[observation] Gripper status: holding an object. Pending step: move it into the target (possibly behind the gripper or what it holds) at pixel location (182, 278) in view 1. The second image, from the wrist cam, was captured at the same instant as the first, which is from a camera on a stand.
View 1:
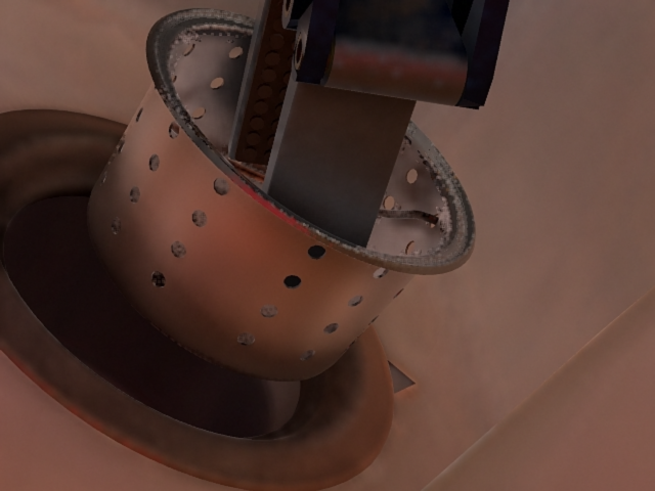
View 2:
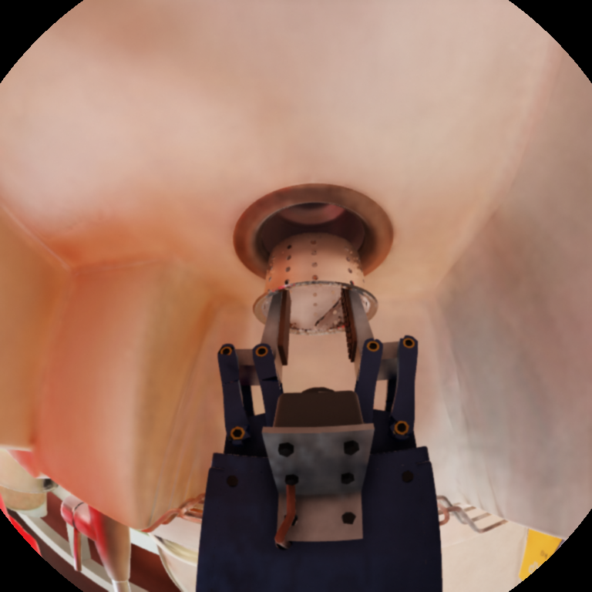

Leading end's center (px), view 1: (214, 276)
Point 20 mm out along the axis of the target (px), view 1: (229, 211)
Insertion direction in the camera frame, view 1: [-0.54, 0.71, 0.45]
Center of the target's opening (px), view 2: (313, 251)
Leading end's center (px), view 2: (314, 260)
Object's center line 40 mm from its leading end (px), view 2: (315, 311)
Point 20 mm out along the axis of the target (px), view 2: (314, 275)
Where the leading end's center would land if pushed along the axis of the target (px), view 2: (313, 256)
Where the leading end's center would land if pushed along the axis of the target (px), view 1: (205, 288)
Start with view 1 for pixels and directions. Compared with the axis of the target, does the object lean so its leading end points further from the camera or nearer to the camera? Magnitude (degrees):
0°
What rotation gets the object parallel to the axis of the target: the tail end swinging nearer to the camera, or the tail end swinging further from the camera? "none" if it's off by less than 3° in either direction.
none
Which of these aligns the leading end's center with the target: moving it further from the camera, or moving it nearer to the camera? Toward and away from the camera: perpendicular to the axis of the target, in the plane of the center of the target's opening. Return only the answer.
Nearer
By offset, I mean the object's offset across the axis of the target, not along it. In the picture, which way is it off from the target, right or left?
right
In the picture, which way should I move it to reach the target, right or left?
left
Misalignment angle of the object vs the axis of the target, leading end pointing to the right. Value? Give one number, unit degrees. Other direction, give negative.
0
